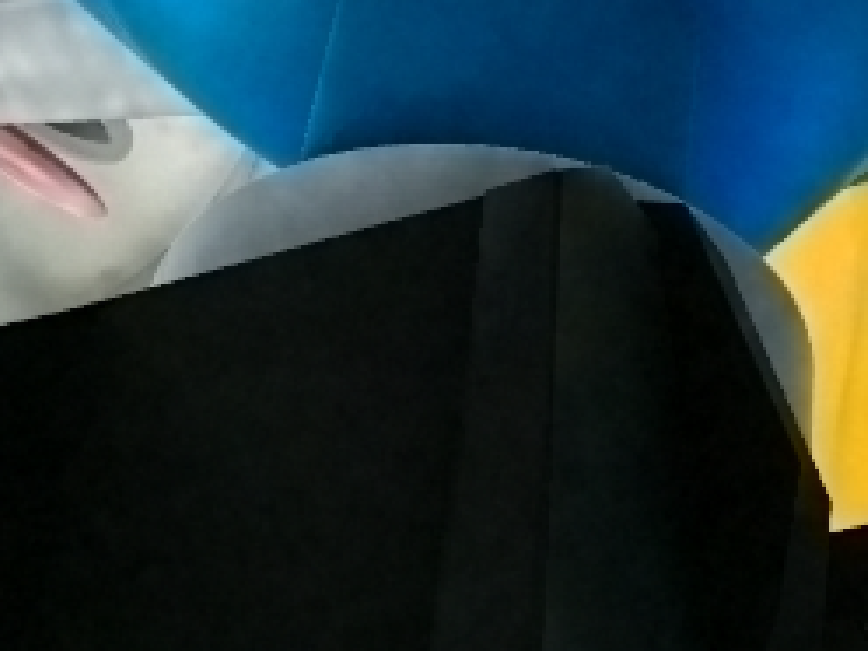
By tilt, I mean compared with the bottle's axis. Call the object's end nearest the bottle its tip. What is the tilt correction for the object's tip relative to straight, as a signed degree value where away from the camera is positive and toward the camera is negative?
+11°
